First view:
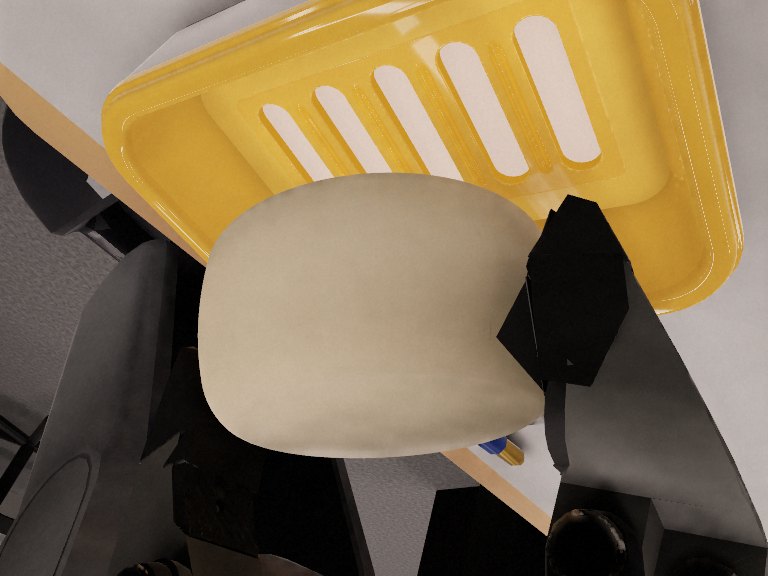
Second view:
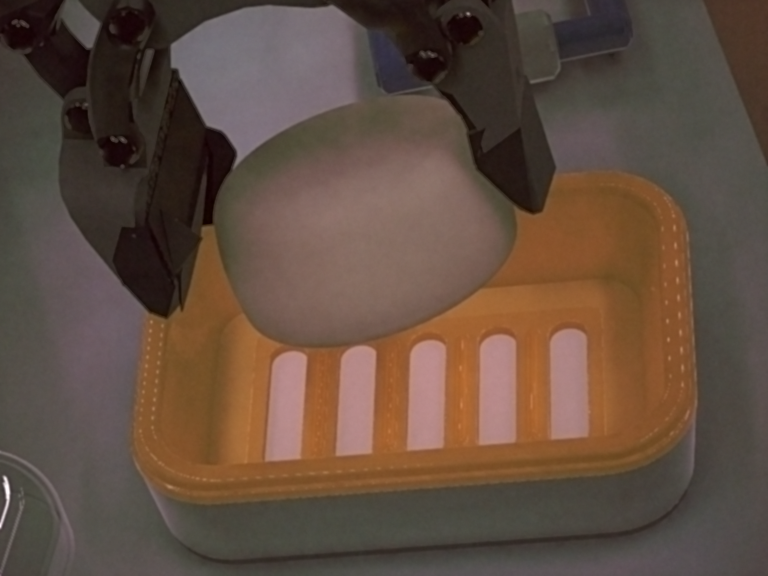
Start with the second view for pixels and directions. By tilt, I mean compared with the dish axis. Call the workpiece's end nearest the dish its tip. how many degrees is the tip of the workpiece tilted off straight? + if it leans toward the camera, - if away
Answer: +19°

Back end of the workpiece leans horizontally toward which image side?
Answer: Left

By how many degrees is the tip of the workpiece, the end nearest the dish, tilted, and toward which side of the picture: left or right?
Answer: 7° to the right

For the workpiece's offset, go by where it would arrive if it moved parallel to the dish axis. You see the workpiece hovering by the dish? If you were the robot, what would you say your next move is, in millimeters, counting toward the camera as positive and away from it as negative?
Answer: -2.6 mm

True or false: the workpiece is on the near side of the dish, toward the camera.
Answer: True

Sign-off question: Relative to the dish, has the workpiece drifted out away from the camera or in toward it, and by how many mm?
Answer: In toward the camera, 2.6 mm

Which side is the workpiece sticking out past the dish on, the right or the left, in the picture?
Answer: left

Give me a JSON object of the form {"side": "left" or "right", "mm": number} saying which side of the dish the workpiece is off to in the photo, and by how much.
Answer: {"side": "left", "mm": 3.8}

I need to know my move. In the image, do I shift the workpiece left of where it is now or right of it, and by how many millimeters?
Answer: Right of it, 3.8 mm
